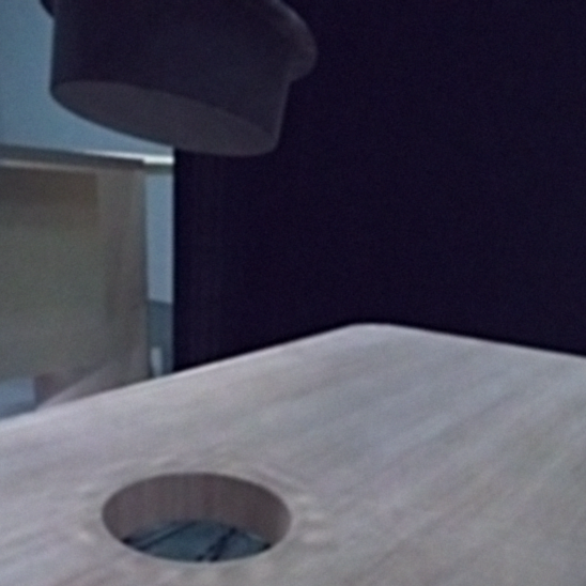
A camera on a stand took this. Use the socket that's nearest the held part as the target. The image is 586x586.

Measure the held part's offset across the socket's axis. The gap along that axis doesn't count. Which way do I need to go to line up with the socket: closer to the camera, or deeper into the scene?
Closer to the camera.
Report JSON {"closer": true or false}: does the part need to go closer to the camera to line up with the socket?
{"closer": true}
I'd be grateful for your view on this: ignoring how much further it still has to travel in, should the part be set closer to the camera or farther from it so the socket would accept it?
closer
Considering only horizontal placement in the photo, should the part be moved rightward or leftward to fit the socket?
It should be moved rightward.
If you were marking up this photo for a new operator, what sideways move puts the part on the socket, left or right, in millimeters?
Right, 8.2 mm
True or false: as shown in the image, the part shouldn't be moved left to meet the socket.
True
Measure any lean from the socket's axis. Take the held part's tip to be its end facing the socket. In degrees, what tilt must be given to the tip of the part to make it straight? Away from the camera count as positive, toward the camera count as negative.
+7°
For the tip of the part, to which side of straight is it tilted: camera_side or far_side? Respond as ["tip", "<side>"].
["tip", "camera_side"]
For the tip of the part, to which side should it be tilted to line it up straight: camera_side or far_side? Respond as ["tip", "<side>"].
["tip", "far_side"]
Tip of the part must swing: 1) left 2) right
2
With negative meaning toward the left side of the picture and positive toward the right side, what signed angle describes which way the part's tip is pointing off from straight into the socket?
-9°
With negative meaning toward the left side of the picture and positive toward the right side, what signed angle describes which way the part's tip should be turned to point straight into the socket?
+9°
